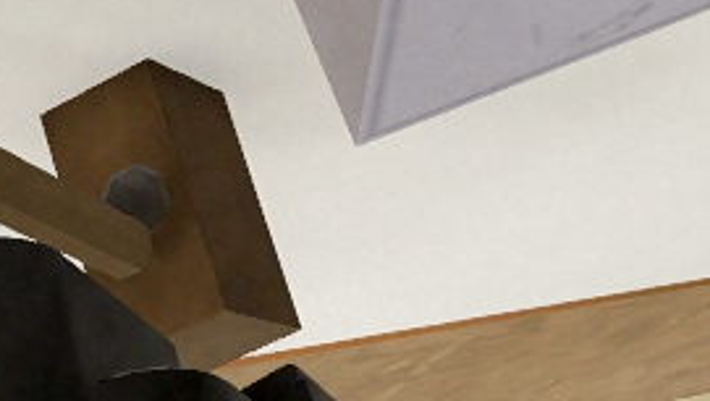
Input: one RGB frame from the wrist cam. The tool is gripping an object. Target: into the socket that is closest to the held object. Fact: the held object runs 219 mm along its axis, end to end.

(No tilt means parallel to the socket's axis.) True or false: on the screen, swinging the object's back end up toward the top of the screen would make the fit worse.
True

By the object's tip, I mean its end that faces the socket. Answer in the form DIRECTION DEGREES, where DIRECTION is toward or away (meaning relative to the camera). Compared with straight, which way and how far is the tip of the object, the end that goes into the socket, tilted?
away 2

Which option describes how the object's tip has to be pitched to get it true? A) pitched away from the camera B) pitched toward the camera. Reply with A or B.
B

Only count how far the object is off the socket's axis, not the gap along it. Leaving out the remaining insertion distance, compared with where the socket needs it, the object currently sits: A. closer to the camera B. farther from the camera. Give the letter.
A

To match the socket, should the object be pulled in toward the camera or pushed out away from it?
Pushed out

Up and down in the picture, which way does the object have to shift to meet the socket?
Up
